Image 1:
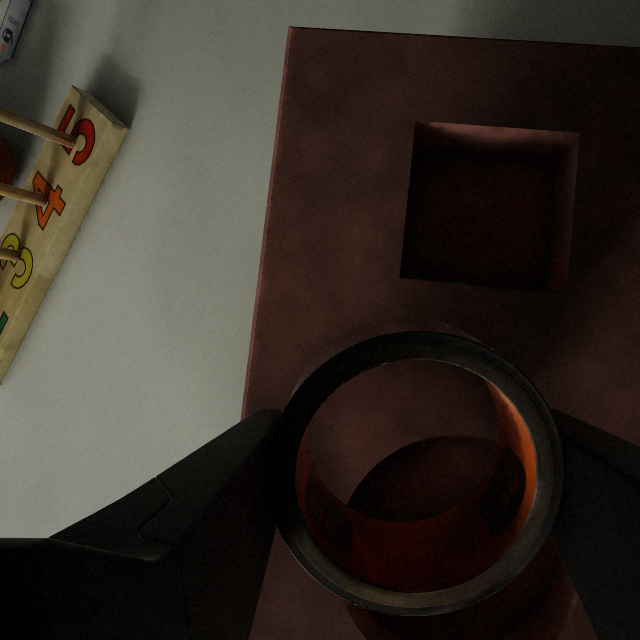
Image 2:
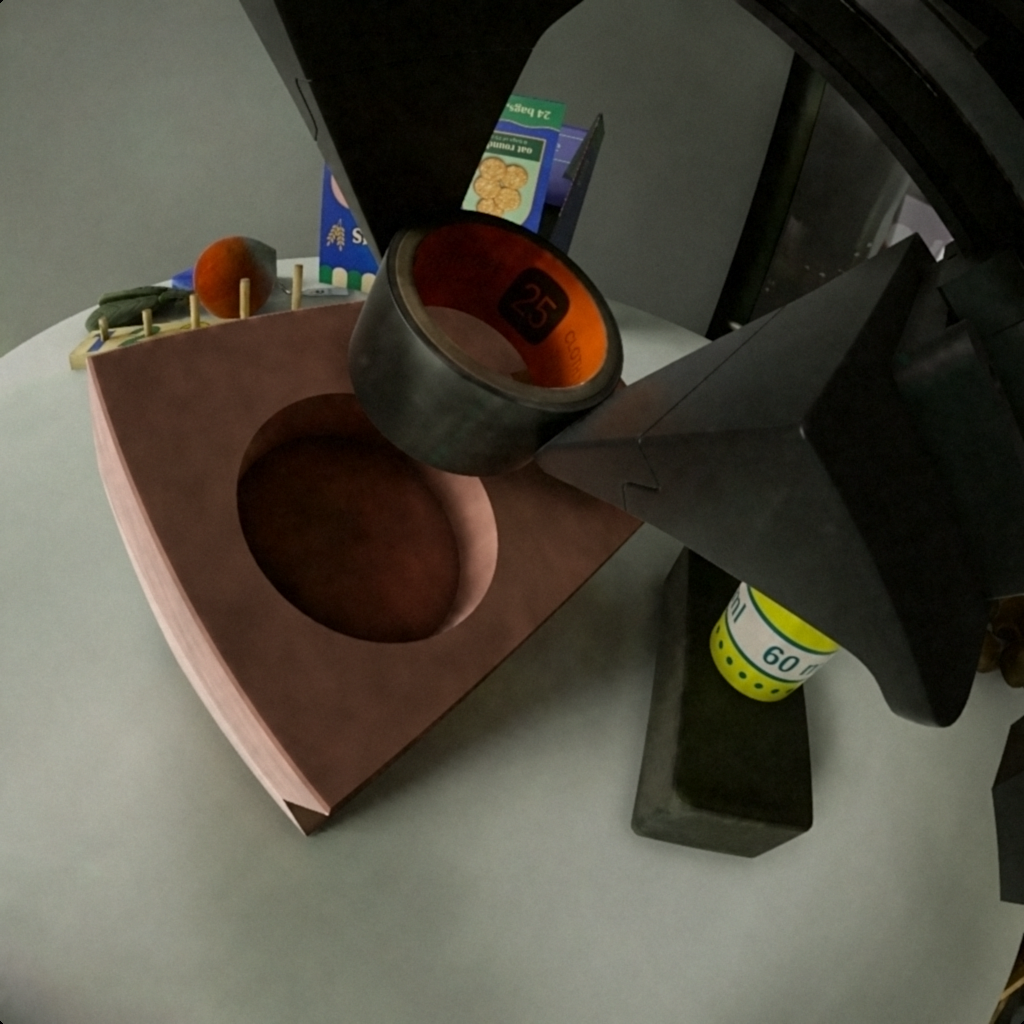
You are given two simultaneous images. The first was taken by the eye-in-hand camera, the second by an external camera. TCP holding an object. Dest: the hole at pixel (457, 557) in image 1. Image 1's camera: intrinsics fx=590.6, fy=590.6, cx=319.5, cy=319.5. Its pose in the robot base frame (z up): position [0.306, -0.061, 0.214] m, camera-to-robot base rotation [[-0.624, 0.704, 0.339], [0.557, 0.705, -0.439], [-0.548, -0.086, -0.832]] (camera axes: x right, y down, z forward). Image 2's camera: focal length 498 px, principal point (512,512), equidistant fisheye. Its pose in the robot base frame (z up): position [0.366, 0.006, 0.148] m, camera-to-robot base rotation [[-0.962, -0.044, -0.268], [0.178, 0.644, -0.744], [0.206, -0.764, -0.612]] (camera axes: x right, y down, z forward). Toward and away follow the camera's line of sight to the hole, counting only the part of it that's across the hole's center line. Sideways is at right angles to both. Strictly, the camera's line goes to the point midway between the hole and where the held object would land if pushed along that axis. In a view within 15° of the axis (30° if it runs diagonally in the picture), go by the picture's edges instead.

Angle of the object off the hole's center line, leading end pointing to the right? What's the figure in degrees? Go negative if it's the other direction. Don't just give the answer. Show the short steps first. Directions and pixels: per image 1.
Leading end at (402,431)
20 mm back along its center line: (413,466)
If it were straight, that would be at (409,443)
The difference has a component of 4.0 px to the right
At about 6.12 px/mm, that's 4.0 / 6.12 = 0.7 mm
Its back end leans asin(0.7 / 20) = 2° that way, so its leading end points to the left
=> -2

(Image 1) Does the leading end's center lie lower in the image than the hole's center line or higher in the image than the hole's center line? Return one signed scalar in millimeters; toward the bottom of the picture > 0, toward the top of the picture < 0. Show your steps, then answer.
Leading end at (402,431), hole at (457,557)
Gap along the axis ≈ 11.5 mm
Pushed straight in, it lands at (399,426)
Its miss has a component of 129.8 px toward the top of the picture
Scale that way ≈ 4.75 px/mm
Offset = 129.8 / 4.75 = 27.3 mm
=> -27.3

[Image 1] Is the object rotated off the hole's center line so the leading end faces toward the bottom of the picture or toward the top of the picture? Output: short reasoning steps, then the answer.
Leading end at (402,431)
20 mm back along its center line: (413,466)
If it were straight, that would be at (409,443)
The difference has a component of 23.0 px toward the bottom of the picture
At about 6.16 px/mm, that's 23.0 / 6.16 = 3.7 mm
Its back end leans asin(3.7 / 20) = 11° that way, so its leading end points toward the top of the picture
=> Up
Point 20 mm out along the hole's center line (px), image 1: (474,591)
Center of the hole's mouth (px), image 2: (378,505)
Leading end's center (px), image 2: (457,376)
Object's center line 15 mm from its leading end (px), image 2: (491,333)
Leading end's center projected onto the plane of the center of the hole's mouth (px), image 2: (431,408)

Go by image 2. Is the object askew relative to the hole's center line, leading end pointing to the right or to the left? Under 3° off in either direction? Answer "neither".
neither
